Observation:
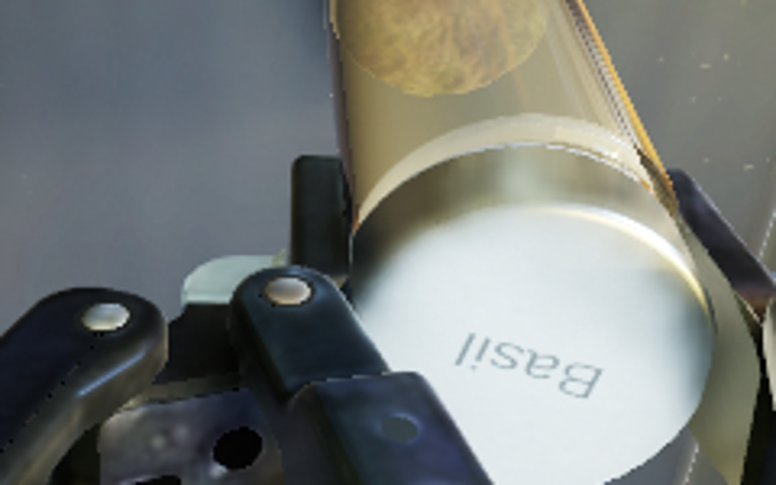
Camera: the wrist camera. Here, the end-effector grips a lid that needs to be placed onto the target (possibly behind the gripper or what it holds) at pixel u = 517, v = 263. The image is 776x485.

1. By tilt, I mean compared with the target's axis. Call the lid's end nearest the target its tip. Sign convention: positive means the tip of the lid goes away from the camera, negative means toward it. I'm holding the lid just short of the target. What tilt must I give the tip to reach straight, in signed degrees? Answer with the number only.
-5.9

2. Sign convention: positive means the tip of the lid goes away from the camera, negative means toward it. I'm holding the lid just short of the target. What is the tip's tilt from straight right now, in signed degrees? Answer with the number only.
5.9

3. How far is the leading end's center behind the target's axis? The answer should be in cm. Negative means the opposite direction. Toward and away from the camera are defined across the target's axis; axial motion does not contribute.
0.0
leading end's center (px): (510, 291)
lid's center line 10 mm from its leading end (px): (523, 344)
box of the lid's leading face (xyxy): [336, 141, 685, 424]
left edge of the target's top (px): (357, 302)
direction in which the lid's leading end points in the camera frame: [0.00, -0.42, 0.91]
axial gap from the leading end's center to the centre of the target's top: 0.4 cm
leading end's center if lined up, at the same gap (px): (523, 286)
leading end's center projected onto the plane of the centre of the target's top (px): (504, 268)
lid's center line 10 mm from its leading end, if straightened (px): (525, 350)
